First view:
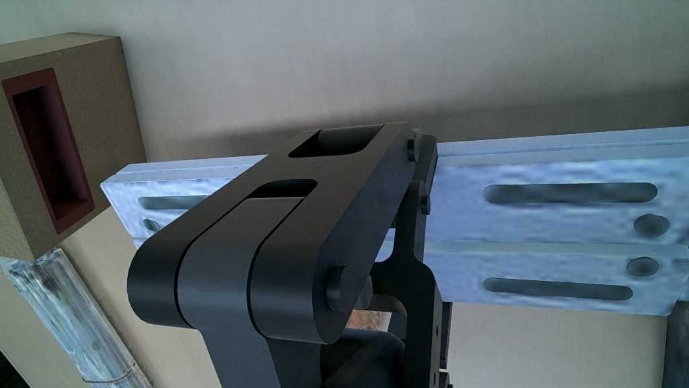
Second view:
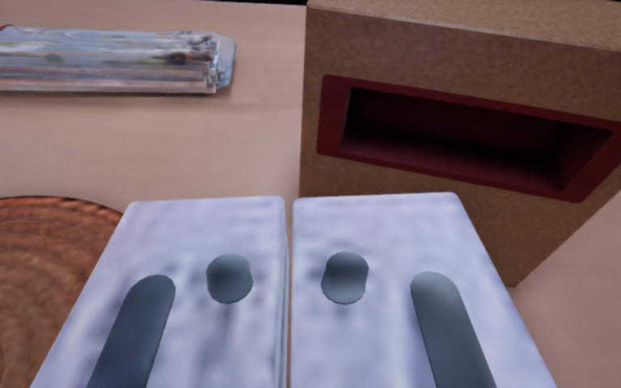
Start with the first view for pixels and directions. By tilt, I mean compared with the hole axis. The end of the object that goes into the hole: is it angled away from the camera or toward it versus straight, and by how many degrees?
Away from the camera, 13.1°
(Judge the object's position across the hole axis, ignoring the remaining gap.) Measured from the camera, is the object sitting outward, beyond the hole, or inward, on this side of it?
Outward
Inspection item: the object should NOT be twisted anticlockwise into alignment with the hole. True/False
True
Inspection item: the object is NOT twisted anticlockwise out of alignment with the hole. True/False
False
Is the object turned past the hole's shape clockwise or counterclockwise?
counterclockwise
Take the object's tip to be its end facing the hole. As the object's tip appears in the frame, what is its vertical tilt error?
Tip tilted down
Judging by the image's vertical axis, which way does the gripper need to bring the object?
Up
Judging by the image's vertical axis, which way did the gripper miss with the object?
Down
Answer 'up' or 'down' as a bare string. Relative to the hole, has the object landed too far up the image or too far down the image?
down
